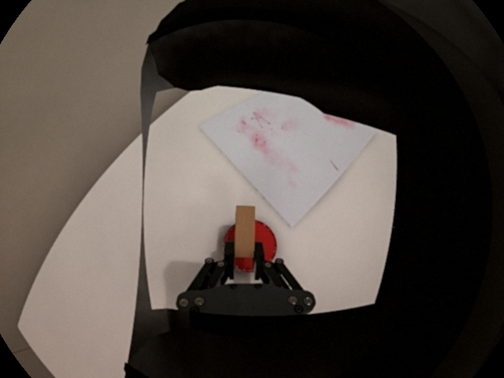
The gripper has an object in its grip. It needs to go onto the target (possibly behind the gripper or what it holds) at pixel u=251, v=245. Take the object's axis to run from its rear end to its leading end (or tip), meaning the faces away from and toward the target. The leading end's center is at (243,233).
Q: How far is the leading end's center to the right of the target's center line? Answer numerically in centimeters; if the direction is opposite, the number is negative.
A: -1.42
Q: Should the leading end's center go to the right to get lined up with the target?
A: yes
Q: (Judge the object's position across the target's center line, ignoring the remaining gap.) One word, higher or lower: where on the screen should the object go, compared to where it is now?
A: lower
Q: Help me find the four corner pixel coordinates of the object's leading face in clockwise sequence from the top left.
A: (235,211), (252,212), (251,256), (234,256)
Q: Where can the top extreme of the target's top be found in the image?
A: (251,219)
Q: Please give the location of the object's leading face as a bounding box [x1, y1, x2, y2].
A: [234, 211, 252, 256]
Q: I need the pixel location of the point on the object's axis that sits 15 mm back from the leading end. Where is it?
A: (244,232)
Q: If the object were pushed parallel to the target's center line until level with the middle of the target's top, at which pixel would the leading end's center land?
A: (239,238)
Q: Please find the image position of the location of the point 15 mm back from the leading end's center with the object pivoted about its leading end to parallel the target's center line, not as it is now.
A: (245,231)
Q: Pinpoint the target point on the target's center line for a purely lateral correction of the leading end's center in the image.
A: (257,242)
